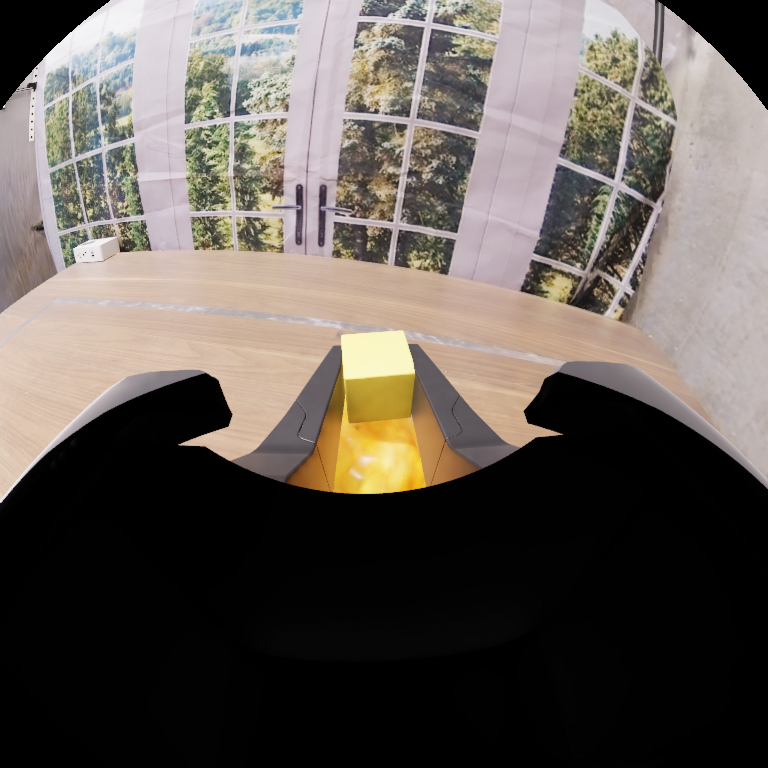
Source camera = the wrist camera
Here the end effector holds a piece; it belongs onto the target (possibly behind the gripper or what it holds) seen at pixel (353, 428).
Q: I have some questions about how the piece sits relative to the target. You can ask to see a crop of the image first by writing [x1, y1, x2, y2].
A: [310, 340, 440, 470]
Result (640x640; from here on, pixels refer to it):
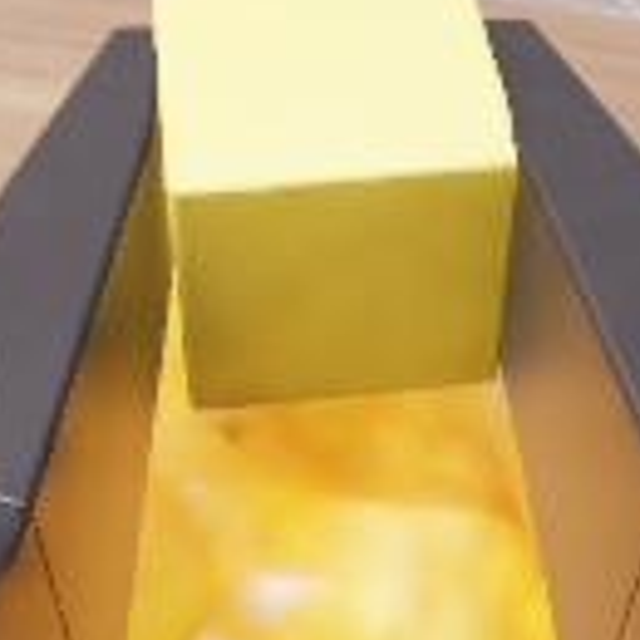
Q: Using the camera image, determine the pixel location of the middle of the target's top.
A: (212, 435)
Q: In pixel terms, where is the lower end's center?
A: (326, 285)
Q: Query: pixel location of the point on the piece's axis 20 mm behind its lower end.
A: (326, 105)
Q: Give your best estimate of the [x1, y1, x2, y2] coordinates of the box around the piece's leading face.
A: [172, 172, 499, 415]
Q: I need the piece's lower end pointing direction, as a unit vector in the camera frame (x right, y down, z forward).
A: [-0.02, 0.70, 0.71]
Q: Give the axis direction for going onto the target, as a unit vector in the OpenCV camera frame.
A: [-0.12, 0.76, 0.64]
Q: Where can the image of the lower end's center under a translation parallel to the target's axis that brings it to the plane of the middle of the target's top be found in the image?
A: (314, 374)
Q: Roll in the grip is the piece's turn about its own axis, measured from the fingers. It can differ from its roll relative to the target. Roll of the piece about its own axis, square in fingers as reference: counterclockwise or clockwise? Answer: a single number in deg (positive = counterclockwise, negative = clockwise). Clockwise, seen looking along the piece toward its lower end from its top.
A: 5
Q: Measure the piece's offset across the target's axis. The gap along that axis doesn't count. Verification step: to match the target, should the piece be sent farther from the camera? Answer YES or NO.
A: NO
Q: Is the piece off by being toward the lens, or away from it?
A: Away from the lens, 8.6 mm.
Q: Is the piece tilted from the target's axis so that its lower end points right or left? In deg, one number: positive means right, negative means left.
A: 6
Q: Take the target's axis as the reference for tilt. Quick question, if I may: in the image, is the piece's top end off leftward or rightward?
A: It is off 6° leftward.
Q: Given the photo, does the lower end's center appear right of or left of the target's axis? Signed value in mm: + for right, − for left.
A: 8.1
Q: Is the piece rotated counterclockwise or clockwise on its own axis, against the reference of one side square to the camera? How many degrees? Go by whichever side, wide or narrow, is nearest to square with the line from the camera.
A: Counterclockwise, 7°
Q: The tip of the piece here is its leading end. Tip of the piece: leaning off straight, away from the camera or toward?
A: Away
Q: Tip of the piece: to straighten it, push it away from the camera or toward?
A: Toward
